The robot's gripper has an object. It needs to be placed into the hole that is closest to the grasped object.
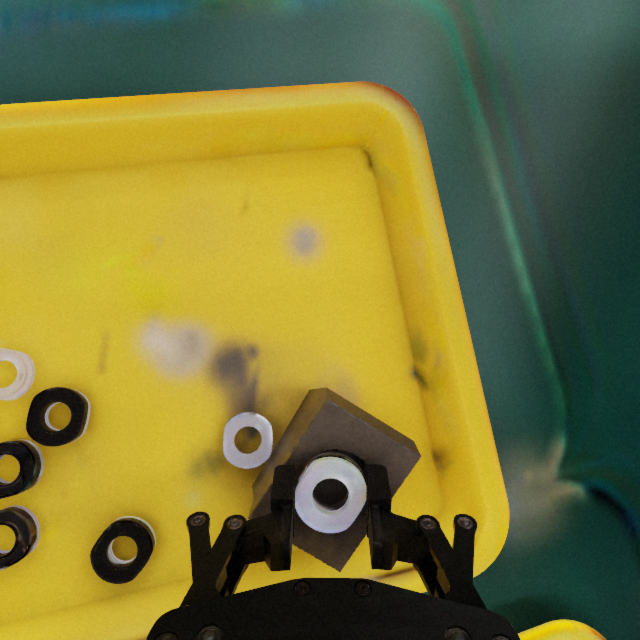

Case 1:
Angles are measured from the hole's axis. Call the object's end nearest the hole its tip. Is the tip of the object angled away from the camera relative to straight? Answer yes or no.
yes

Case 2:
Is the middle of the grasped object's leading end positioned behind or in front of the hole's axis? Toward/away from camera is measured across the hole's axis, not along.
in front

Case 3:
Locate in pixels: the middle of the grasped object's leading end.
(330, 486)

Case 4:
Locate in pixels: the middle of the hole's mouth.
(335, 485)

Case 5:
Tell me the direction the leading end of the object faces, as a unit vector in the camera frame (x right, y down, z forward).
[0.00, -0.03, 1.00]

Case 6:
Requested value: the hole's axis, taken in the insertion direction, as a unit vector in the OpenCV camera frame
[0.01, -0.15, 0.99]

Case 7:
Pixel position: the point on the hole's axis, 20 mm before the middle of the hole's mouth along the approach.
(336, 512)

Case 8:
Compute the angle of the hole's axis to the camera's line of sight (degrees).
28 degrees

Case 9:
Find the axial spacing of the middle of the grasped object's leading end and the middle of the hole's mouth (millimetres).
9 mm

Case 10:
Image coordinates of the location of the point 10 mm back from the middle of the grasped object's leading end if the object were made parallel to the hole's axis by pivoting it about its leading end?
(330, 500)

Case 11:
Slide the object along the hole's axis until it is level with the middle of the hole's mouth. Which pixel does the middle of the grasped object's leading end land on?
(329, 476)
